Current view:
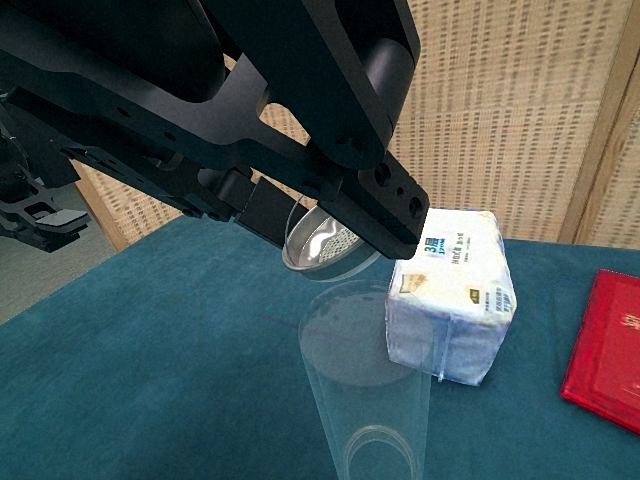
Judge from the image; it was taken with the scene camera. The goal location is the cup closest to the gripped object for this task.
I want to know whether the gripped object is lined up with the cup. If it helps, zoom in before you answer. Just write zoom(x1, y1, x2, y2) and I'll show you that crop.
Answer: zoom(240, 150, 570, 480)
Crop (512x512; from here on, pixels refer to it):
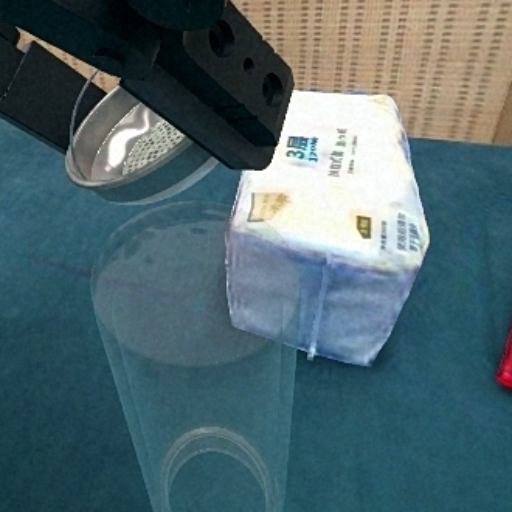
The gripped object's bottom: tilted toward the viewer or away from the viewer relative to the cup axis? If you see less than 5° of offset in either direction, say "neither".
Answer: neither
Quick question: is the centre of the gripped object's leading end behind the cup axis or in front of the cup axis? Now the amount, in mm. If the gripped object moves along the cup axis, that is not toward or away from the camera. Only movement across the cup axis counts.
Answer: behind, 0.1 mm
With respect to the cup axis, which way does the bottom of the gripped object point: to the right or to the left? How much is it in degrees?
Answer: right, 27°
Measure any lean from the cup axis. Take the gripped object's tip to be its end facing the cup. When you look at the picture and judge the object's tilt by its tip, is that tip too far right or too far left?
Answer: The tip is too far right.
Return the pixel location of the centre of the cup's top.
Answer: [190, 267]
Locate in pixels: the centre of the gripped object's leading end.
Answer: [175, 148]
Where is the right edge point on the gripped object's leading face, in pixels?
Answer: [242, 112]
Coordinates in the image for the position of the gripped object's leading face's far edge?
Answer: [170, 111]
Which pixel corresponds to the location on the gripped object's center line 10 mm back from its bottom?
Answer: [155, 122]
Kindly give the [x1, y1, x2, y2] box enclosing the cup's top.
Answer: [89, 200, 300, 366]
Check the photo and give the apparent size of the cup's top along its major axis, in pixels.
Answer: 211 px
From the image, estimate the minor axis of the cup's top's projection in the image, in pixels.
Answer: 166 px
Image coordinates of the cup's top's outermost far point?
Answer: [182, 200]
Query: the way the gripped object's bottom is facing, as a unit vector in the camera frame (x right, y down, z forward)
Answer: [0.58, 0.69, 0.44]
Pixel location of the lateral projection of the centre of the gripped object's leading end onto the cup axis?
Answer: [177, 148]
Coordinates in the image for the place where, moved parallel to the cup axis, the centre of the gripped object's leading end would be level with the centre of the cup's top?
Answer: [189, 267]
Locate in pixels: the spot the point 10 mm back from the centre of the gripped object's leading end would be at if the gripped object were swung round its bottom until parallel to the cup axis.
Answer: [171, 116]
